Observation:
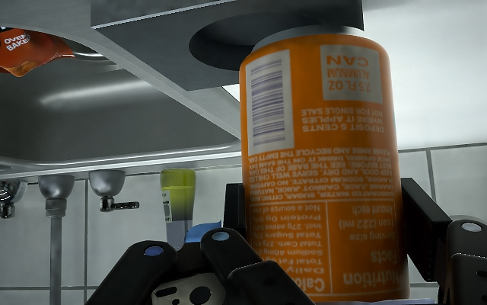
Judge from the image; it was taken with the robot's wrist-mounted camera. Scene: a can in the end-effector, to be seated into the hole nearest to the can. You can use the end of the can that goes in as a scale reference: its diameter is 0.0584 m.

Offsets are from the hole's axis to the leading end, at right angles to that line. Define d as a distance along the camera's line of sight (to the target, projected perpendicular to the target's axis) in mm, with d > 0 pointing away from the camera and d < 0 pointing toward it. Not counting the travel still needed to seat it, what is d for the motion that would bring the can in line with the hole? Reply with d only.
5.2

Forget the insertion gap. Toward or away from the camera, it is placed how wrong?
Too much toward the camera

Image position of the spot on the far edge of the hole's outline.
(264, 70)

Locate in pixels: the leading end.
(311, 50)

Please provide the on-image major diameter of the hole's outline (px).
142 px

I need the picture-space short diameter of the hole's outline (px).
58 px

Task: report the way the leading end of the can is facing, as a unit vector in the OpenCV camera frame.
[-0.03, -0.99, 0.16]

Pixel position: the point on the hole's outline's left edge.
(190, 53)

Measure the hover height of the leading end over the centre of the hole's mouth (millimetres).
6.0 mm

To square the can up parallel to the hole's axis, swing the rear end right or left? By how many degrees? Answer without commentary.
Right, 1 degree

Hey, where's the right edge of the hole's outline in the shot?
(331, 39)

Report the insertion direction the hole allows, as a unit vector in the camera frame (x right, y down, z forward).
[-0.05, -0.98, 0.17]

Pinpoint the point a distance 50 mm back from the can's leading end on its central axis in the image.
(318, 175)

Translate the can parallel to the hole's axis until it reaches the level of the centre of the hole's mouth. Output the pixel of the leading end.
(310, 36)

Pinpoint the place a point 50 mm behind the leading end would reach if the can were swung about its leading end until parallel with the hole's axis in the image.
(321, 175)

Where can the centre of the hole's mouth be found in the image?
(259, 46)

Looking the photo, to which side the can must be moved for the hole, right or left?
Left

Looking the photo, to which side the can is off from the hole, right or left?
Right

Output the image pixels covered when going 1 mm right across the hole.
2.4
